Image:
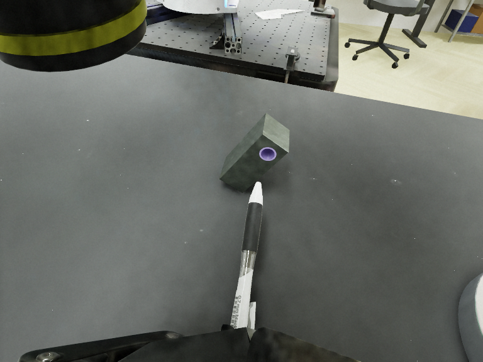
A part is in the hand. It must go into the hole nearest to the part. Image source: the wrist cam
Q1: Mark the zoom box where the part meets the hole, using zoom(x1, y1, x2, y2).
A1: zoom(220, 130, 320, 230)
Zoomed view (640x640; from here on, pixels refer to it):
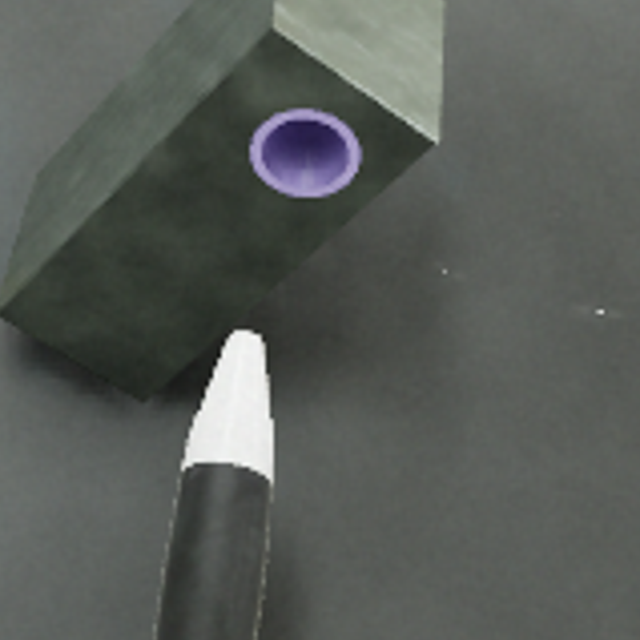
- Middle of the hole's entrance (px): (305, 154)
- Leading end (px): (245, 338)
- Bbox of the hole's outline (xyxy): [261, 119, 349, 188]
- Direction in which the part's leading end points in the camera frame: [0.15, -0.87, 0.48]
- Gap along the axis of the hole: 0.0333 m
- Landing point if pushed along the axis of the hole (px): (271, 166)

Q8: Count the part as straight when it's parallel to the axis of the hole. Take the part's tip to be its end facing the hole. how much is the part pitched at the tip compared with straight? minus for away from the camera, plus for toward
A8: +17.3°

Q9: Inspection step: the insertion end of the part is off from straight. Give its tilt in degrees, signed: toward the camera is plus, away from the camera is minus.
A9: 17.3°

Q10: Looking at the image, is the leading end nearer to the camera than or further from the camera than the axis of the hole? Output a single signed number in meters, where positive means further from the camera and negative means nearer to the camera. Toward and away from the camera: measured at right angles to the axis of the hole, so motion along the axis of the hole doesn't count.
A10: 0.0027

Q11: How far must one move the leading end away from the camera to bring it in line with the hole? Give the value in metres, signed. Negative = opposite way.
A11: -0.0027
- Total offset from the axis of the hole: 0.0050 m
